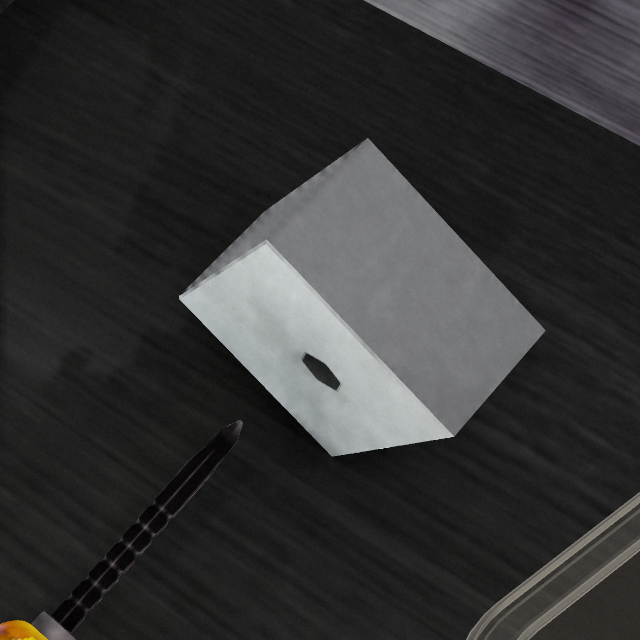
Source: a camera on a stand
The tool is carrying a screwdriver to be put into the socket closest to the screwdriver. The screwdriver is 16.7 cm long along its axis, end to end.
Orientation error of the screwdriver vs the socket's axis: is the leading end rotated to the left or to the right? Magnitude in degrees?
left, 2°
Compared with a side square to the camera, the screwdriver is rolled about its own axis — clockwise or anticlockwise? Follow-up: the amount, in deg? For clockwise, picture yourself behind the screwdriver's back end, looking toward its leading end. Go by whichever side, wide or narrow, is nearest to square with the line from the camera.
clockwise, 9°
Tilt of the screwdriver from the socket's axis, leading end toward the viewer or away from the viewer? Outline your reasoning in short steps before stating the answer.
Leading end at [241, 421]
50 mm back along its center line: [82, 600]
If it were straight, that would be at [78, 594]
The difference has a component of 1.6 px away from the viewer
At about 0.5 px/mm, that's 1.6 / 0.5 = 3.2 mm
Its back end leans asin(3.2 / 50) = 4° that way, so its leading end points toward the viewer
So: toward
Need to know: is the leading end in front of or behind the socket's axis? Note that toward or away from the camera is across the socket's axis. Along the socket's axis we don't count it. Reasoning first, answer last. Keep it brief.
Leading end at [241, 421], socket at [321, 371]
Gap along the axis ≈ 22.6 mm
Pushed straight in, it lands at [309, 349]
Its miss has a component of 8.3 px toward the viewer
Scale that way ≈ 1.45 px/mm
Offset = 8.3 / 1.45 = 5.7 mm
So: in front
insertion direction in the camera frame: [0.65, -0.68, 0.35]
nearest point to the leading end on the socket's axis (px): [254, 443]
